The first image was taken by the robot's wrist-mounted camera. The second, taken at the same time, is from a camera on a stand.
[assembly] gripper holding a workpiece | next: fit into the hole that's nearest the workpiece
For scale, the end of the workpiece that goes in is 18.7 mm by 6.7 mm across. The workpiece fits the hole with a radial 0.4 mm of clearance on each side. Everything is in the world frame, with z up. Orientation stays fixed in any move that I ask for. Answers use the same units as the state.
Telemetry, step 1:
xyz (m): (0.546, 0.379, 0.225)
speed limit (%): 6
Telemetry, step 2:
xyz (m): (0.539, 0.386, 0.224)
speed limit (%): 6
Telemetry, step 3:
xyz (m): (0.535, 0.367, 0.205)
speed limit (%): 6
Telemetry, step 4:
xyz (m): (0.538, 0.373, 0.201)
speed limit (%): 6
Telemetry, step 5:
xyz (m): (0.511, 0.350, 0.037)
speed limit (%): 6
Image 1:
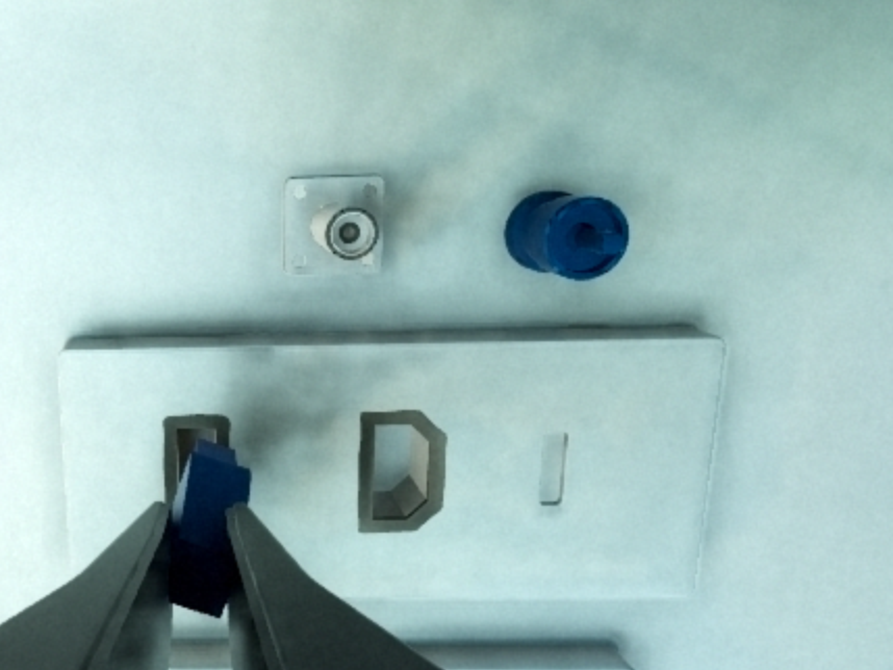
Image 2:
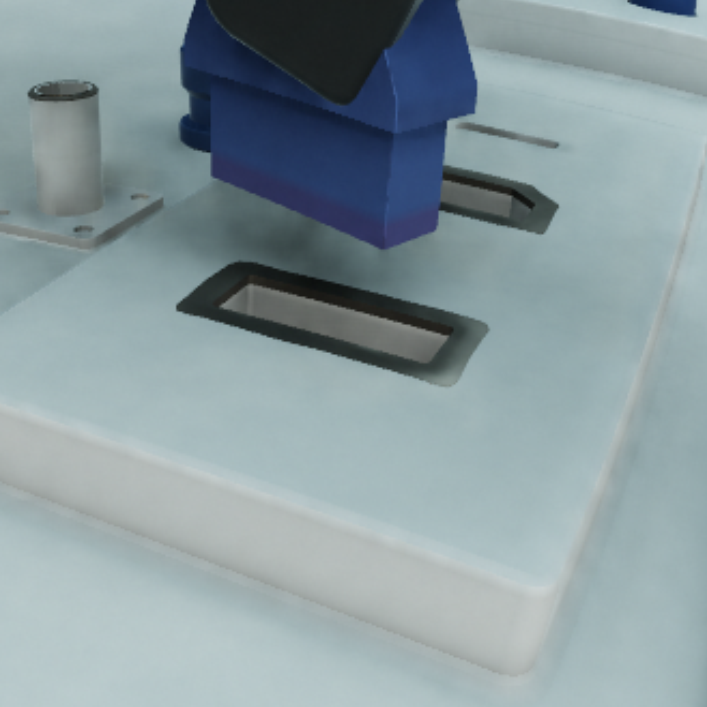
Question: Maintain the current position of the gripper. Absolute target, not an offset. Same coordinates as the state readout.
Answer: (0.511, 0.350, 0.037)
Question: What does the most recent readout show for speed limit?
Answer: 6%
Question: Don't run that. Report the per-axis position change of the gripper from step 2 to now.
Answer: (-0.028, -0.036, -0.187)
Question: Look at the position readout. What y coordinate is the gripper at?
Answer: 0.350 m
